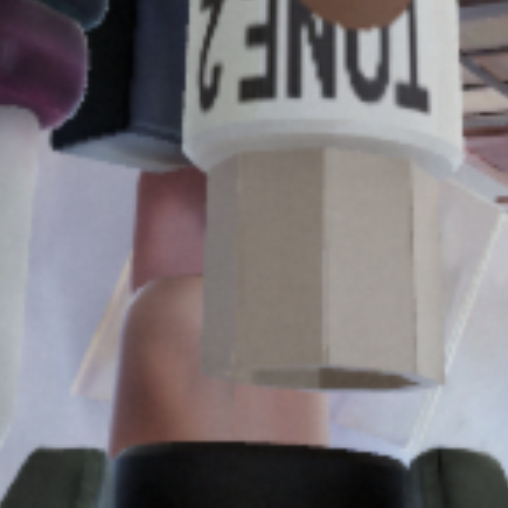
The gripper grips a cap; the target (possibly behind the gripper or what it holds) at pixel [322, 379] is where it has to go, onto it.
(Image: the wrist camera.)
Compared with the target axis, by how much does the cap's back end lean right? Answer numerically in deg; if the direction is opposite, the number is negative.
1
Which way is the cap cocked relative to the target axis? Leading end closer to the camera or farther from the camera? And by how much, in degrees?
Farther, 2°
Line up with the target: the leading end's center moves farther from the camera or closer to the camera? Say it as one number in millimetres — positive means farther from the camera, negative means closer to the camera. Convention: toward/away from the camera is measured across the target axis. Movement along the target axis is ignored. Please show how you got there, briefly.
Leading end at (262, 457), target at (322, 379)
Gap along the axis ≈ 4.0 mm
Pushed straight on, it lands at (263, 388)
Its miss has a component of 12.0 px farther from the camera
Scale that way ≈ 1.66 px/mm
Offset = 12.0 / 1.66 = 7.2 mm
So: -7.2
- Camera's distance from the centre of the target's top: 10.6 cm
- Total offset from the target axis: 8.2 mm
